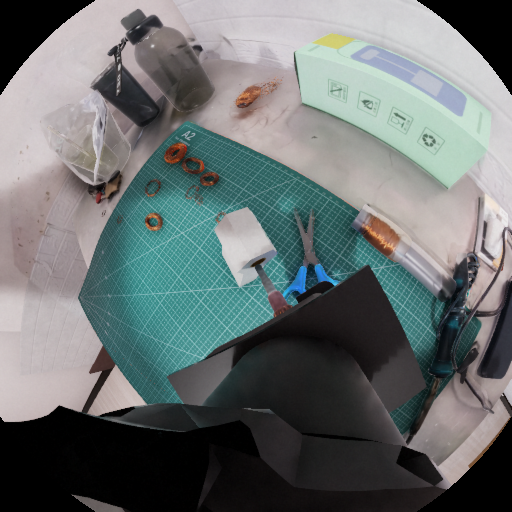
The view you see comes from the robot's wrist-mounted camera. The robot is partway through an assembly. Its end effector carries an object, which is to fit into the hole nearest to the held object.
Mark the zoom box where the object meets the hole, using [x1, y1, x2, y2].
[180, 220, 280, 320]
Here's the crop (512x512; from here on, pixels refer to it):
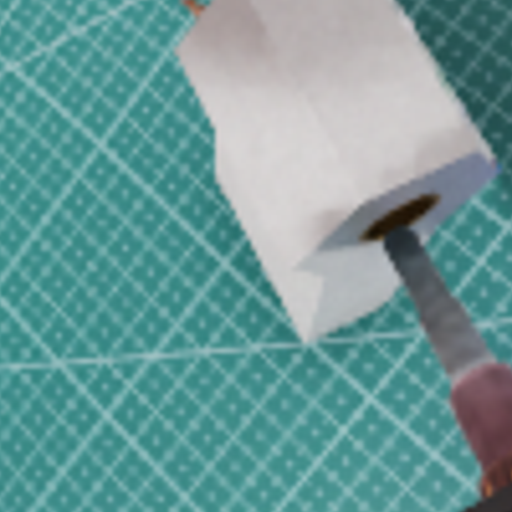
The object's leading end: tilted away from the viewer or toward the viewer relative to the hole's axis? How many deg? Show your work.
If it were straight, the object would be seen about 77° from end-on
It's seen about 66° from end-on
Its rear end leans 77 - 66 = 11° toward the viewer, so its leading end points away from the viewer
=> Away, 11°
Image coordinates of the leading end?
(396, 233)
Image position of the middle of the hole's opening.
(400, 218)
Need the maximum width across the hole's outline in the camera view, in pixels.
79 px
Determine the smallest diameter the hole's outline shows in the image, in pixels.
19 px
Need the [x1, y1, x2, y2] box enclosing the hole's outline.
[366, 196, 434, 239]
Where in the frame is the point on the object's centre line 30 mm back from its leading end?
(475, 375)
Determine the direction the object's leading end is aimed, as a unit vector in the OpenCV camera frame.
[-0.44, -0.78, 0.45]
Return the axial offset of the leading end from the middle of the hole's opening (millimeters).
1.9 mm
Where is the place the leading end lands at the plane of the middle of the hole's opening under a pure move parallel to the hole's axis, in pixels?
(391, 224)
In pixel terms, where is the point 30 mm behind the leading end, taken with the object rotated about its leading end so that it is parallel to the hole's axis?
(479, 378)
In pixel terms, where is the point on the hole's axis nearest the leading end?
(405, 227)
